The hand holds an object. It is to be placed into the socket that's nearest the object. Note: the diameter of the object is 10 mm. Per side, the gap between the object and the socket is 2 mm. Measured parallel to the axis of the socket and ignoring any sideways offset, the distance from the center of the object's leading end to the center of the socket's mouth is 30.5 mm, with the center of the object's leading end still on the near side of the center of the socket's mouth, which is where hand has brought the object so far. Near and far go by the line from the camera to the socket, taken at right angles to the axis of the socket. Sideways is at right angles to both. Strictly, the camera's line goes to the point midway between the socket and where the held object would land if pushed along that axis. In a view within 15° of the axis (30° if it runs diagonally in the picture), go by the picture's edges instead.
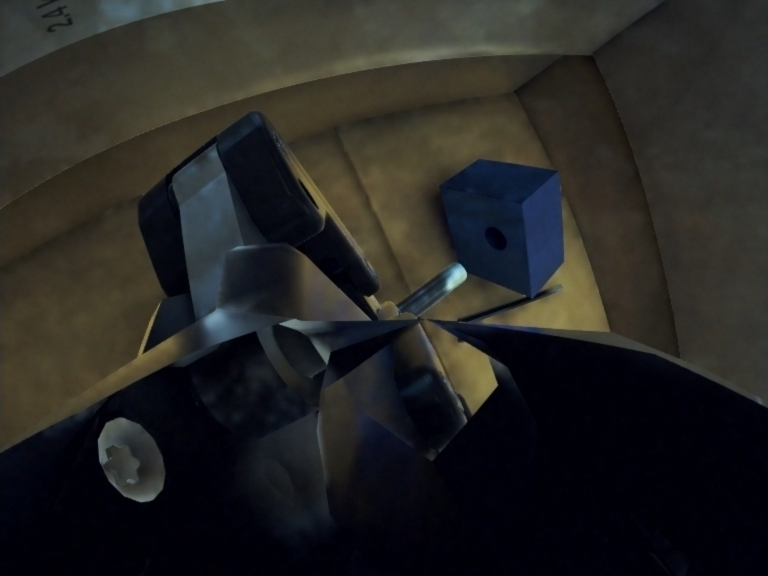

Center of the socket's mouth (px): [495, 238]
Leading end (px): [459, 271]
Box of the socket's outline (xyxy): [484, 226, 506, 250]
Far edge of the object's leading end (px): [454, 275]
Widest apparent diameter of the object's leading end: 21 px
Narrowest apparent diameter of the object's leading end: 12 px
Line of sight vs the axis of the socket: 51.0°
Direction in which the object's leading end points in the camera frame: [0.75, -0.52, 0.42]
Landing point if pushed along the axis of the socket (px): [497, 237]
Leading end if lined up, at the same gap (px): [457, 272]
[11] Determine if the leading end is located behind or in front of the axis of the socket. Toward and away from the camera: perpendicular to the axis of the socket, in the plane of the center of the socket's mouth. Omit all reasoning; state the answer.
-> In front
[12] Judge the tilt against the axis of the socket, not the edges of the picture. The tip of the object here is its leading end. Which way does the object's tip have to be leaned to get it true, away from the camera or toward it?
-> Toward
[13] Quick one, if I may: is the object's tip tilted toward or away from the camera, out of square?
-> Away
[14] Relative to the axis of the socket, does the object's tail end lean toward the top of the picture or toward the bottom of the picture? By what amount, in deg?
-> Up, 3.3°
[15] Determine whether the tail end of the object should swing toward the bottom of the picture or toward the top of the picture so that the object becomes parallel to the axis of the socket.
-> Down
